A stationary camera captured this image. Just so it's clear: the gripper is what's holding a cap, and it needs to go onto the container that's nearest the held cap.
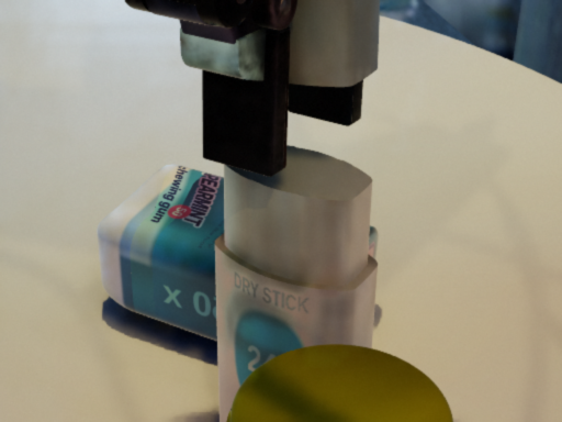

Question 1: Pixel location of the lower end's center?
(289, 61)

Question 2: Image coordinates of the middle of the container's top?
(296, 169)

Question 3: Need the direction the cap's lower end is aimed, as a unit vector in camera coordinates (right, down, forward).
[0.00, 0.87, 0.49]

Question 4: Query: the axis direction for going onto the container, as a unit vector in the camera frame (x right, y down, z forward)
[-0.01, 0.87, 0.50]

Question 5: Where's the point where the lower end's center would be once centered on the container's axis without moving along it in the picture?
(299, 78)

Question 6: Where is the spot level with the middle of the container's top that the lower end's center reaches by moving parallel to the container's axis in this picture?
(287, 150)

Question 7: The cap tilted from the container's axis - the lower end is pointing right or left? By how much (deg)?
1° right

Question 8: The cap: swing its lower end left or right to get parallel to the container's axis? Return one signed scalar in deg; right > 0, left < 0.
-1

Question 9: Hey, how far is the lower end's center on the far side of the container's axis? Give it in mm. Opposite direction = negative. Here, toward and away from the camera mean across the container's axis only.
11.3

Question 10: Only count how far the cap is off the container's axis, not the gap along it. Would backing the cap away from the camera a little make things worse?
Yes
